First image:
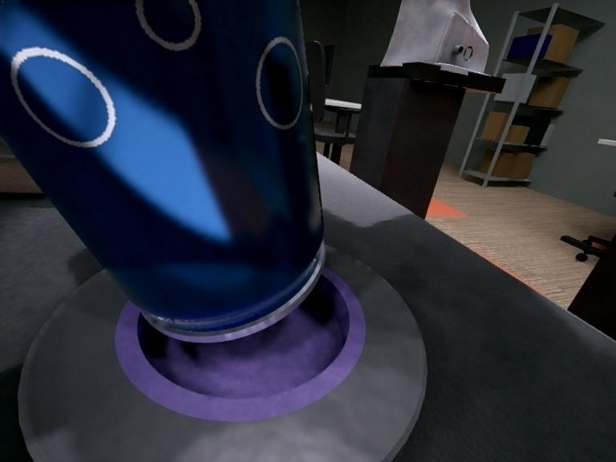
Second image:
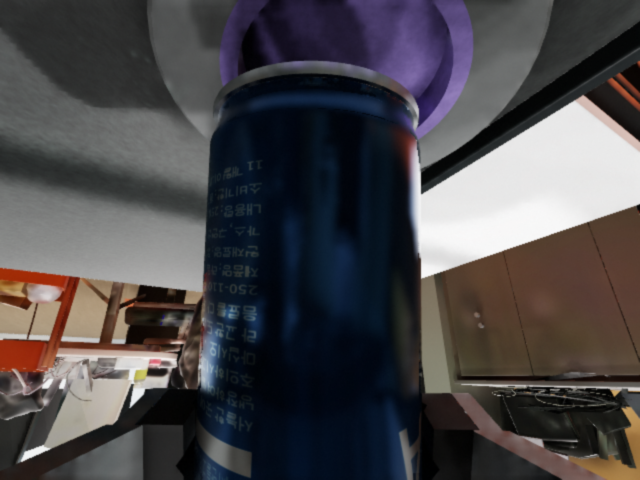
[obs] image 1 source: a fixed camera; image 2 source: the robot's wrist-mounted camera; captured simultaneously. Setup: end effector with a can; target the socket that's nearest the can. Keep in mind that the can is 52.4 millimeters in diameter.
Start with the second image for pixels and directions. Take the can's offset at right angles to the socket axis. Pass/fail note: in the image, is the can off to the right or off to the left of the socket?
Off to the left

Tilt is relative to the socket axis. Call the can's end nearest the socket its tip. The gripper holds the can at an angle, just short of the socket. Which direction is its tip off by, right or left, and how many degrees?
Right, 2 degrees

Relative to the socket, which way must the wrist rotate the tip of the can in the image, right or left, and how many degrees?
Left, 2 degrees

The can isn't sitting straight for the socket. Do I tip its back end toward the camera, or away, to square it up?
Toward
